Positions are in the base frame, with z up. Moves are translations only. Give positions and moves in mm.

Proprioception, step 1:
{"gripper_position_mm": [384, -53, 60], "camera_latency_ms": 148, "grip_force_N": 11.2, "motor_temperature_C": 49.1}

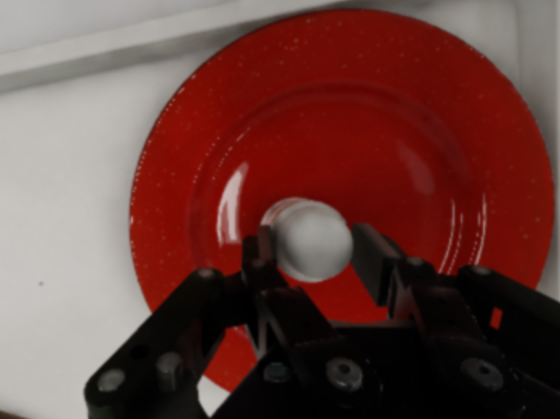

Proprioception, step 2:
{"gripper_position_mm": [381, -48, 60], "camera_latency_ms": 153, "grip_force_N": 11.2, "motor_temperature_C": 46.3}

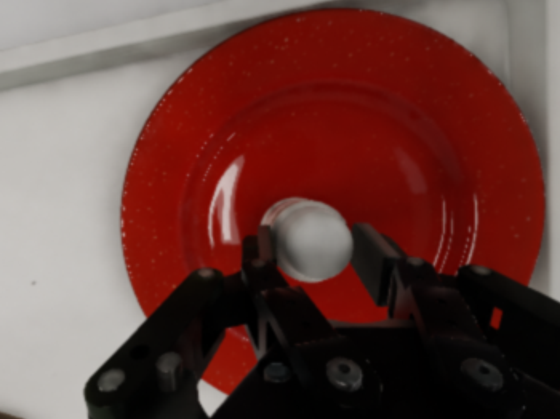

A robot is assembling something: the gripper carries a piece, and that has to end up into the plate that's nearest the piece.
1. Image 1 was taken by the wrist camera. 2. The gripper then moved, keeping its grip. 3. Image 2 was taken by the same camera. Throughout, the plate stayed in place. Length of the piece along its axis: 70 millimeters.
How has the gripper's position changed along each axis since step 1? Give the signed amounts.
[-3, 5, 0]
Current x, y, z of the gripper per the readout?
[381, -48, 60]
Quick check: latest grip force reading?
11.2 N
